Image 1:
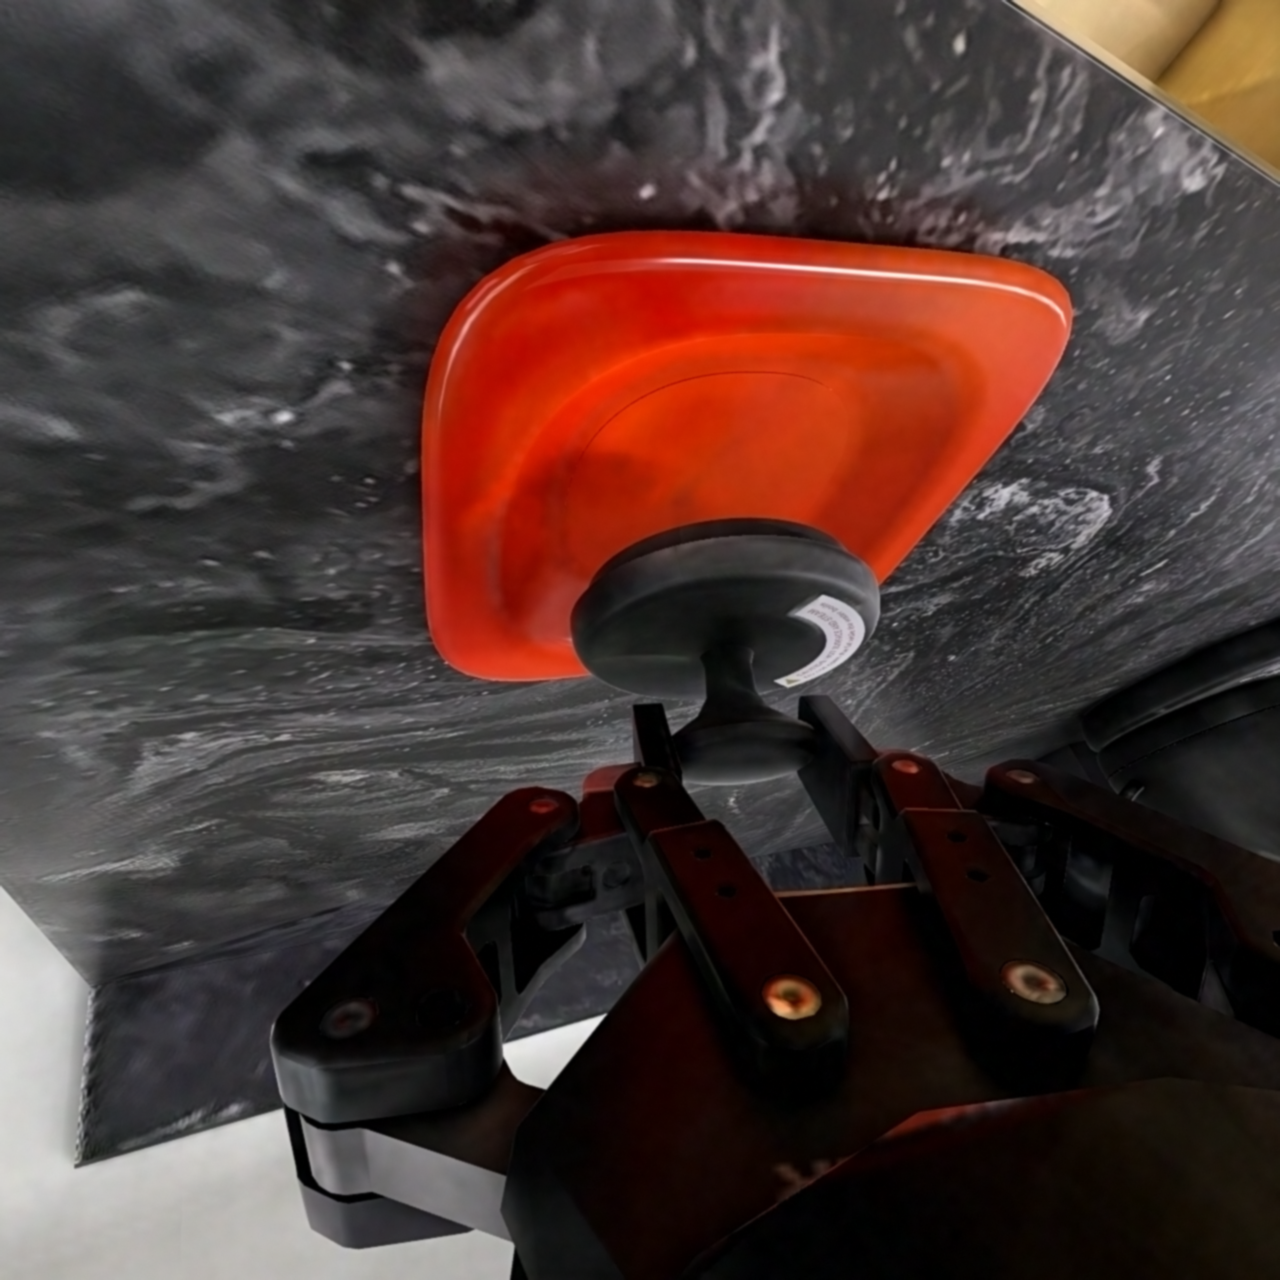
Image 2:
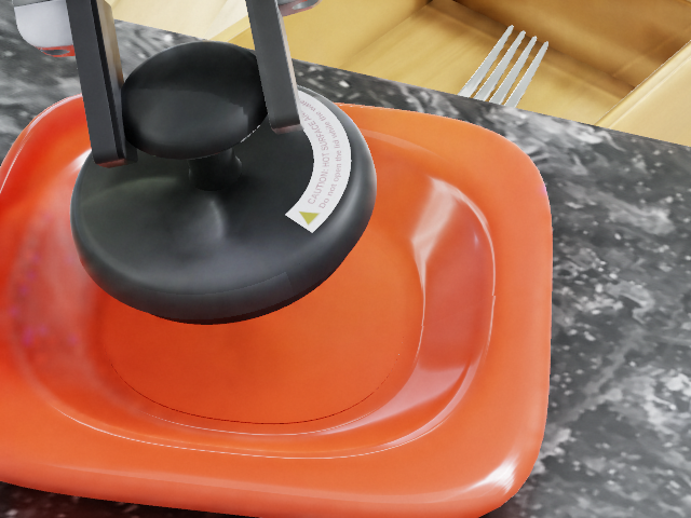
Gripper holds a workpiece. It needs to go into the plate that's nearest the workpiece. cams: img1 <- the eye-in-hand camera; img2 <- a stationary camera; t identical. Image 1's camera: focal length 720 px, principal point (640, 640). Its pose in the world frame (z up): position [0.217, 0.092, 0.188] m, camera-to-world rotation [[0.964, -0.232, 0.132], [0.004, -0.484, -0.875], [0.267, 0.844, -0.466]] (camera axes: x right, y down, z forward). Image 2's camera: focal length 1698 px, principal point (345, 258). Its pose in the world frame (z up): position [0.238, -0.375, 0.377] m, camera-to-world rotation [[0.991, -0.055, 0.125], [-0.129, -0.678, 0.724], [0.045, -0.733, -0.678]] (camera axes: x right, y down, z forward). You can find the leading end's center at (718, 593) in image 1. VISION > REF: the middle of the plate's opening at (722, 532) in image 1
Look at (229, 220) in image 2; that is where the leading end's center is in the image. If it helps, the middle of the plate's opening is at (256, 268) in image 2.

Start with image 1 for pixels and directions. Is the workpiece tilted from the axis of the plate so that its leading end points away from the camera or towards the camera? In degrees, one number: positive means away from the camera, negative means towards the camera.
0
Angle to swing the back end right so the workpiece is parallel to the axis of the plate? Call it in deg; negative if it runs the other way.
12
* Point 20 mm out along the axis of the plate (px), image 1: (747, 594)
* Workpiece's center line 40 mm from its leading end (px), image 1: (738, 746)
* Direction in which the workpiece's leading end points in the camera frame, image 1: [-0.07, -0.90, 0.42]
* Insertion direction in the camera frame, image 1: [-0.27, -0.84, 0.47]
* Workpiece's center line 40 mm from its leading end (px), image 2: (195, 102)
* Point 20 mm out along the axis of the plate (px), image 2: (257, 209)
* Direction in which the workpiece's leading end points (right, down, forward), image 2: [0.15, 0.66, 0.74]
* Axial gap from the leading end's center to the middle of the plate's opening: 17.6 mm
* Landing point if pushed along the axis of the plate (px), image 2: (229, 272)
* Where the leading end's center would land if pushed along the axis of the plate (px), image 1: (697, 539)
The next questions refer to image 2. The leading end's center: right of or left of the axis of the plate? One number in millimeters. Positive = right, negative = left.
-6.7
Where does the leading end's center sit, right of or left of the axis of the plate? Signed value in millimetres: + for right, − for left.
-6.7
